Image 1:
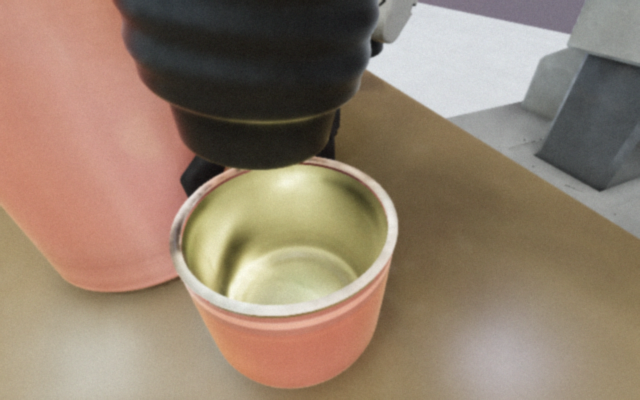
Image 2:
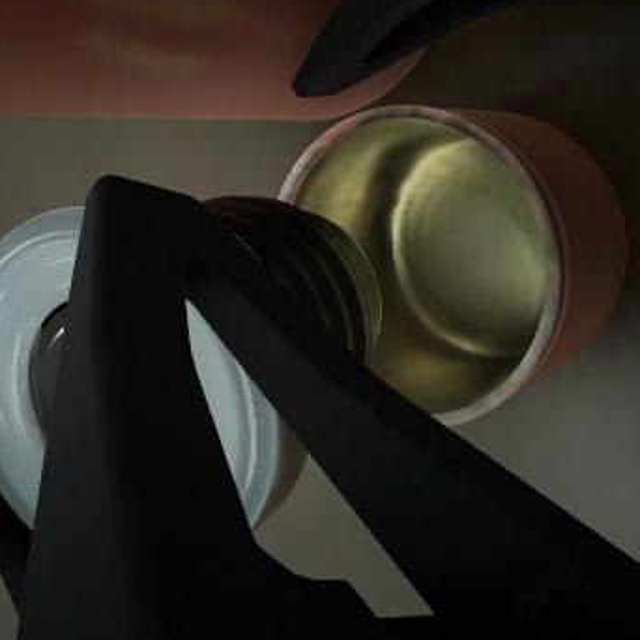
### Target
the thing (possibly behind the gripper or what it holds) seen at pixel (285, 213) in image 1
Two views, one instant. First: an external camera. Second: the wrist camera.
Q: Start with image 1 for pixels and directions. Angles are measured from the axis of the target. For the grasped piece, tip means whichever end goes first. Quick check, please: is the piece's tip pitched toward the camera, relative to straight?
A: No
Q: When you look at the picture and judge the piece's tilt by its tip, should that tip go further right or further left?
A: The tip should go further right.
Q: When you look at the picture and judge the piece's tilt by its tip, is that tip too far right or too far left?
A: The tip is too far left.
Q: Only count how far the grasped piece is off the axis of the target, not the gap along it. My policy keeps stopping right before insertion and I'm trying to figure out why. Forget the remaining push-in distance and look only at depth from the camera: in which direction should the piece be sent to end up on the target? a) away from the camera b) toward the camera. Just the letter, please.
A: a
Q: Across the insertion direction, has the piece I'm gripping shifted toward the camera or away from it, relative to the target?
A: It has shifted toward the camera.
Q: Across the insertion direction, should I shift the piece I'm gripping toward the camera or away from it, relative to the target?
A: I should shift it away from the camera.
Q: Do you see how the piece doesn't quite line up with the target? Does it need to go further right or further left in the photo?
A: It needs to go further right.
